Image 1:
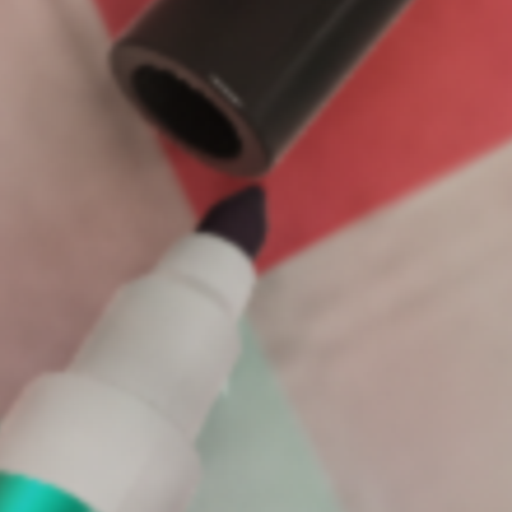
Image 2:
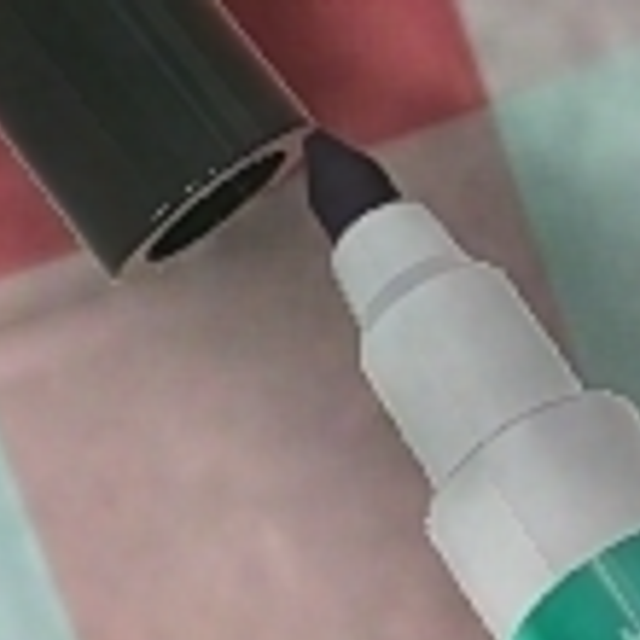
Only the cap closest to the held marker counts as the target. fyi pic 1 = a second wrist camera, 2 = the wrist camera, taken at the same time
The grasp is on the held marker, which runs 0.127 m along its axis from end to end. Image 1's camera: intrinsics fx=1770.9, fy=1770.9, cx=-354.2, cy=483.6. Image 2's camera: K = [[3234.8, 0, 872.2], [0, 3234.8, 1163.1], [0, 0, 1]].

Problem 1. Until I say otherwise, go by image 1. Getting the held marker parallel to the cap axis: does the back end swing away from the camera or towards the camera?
Away
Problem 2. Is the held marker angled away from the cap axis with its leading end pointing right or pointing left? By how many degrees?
8° left
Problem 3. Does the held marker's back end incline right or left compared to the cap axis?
Right
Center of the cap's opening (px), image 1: (185, 112)
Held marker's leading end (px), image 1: (257, 189)
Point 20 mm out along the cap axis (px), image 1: (22, 297)
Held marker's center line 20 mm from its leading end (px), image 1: (148, 373)
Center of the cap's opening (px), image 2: (216, 206)
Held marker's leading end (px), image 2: (311, 135)
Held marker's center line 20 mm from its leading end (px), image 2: (476, 387)
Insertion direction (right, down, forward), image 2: [-0.60, -0.78, -0.18]
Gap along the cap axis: 1 mm
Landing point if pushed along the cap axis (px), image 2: (302, 124)
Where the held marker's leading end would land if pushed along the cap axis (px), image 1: (265, 181)
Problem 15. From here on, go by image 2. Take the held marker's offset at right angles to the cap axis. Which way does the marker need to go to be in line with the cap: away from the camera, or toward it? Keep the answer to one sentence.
It needs to go away from the camera.
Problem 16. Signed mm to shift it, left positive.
7 mm
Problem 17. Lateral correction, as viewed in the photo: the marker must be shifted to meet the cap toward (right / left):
Left
